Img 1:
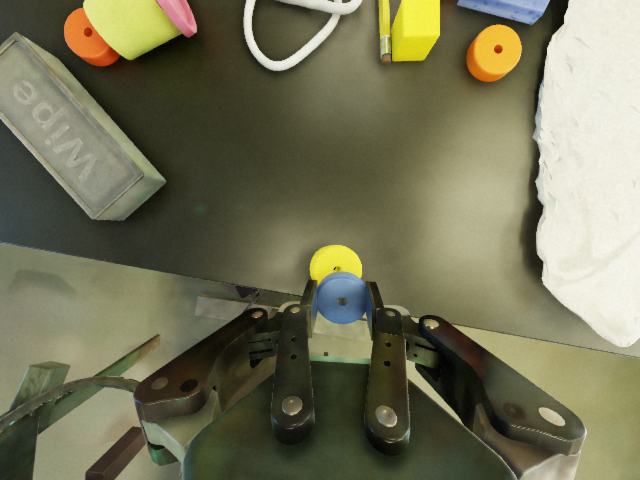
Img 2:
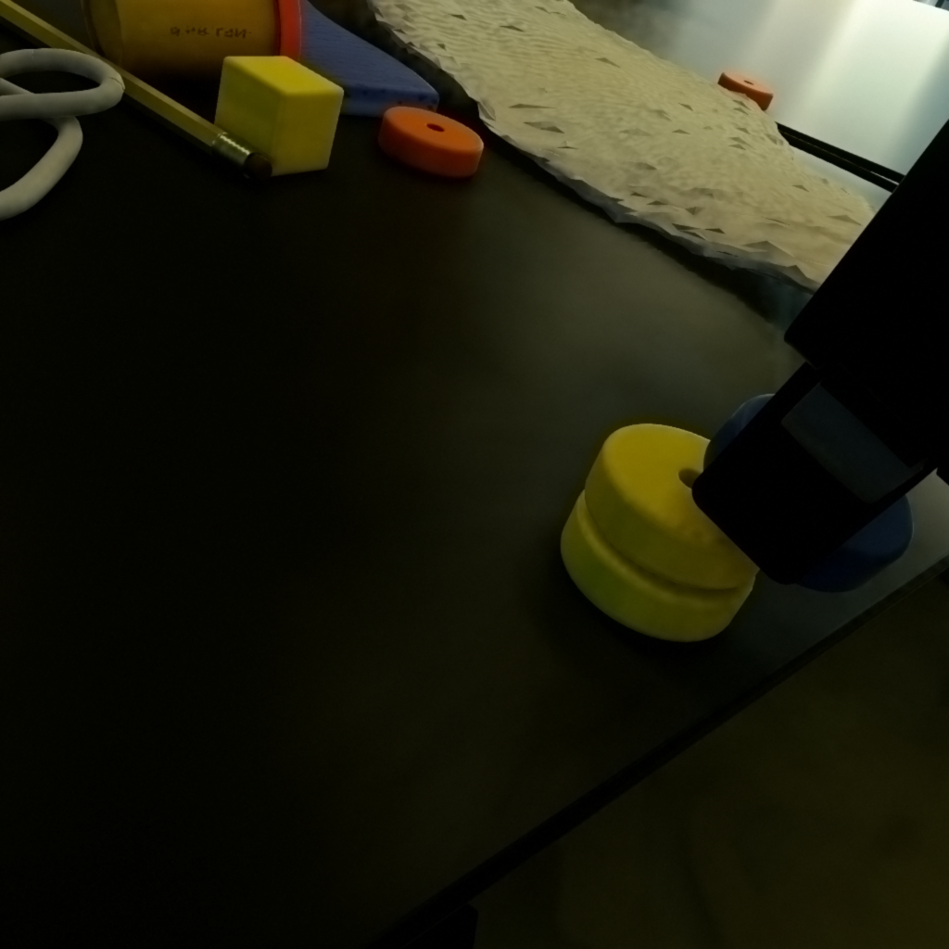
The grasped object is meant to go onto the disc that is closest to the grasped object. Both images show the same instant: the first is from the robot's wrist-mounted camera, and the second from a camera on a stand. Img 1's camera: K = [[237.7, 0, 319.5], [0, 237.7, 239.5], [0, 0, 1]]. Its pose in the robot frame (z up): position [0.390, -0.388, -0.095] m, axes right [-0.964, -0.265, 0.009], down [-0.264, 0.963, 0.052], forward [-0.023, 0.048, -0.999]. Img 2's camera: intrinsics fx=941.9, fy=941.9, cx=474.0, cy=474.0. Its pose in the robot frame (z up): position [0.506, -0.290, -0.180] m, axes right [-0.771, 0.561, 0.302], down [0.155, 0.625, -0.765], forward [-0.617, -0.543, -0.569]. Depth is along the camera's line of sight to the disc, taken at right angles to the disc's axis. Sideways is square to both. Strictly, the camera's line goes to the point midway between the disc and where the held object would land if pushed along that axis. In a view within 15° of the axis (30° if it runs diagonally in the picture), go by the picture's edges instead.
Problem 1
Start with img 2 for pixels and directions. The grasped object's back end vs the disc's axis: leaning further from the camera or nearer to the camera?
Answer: Nearer

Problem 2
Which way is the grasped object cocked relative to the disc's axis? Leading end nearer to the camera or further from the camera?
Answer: Further

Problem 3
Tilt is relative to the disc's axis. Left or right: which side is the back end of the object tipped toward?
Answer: Right

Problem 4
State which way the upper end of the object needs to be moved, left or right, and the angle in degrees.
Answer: Left, 11 degrees

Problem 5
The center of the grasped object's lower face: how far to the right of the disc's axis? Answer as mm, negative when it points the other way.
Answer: 16.3

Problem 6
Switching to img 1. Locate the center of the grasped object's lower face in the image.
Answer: [341, 293]

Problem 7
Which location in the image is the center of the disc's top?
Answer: [337, 270]

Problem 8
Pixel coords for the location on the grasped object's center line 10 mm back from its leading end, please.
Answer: [341, 300]

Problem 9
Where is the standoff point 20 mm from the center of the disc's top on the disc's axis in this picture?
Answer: [340, 276]

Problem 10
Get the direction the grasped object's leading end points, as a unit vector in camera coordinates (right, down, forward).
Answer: [0.09, -0.25, 0.96]

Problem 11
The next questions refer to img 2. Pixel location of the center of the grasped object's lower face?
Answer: [788, 507]

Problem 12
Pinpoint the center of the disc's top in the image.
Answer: [695, 480]

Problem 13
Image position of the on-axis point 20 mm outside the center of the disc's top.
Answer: [746, 391]

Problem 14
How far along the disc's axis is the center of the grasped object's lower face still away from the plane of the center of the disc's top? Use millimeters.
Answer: 4.3 mm

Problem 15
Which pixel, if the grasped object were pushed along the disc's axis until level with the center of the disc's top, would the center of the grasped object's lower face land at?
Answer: [776, 525]

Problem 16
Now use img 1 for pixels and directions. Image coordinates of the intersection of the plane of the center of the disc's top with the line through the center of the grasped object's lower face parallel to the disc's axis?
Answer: [341, 292]
